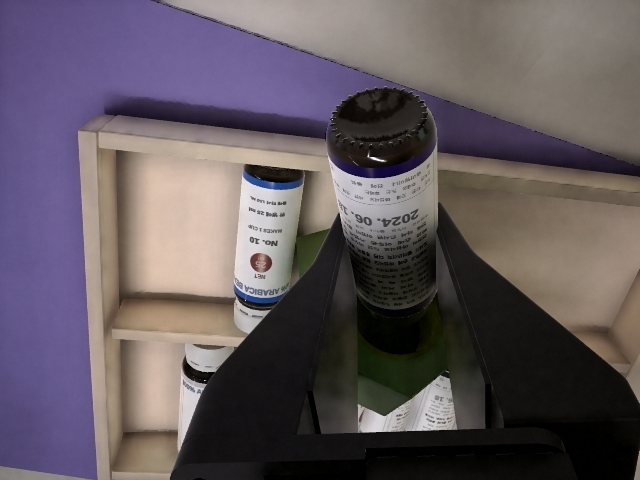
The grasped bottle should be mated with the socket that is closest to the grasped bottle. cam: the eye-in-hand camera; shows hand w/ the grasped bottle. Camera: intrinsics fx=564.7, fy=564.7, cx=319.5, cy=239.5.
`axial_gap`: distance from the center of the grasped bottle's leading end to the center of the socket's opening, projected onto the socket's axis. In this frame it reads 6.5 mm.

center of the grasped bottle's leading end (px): [398, 301]
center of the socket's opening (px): [395, 309]
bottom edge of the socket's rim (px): [397, 354]
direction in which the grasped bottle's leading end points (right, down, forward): [0.16, 0.64, 0.75]
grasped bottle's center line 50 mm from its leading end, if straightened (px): [462, 222]
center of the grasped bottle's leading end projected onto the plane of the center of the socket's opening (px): [392, 308]
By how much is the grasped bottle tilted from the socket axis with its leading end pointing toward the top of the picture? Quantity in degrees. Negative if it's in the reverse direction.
-13
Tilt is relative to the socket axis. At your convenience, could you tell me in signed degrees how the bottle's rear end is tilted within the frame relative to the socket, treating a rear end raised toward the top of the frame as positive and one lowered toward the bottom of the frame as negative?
+13°
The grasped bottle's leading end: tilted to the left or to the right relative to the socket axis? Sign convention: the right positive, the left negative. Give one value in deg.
19
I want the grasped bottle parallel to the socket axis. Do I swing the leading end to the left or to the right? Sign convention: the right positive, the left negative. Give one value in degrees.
-19
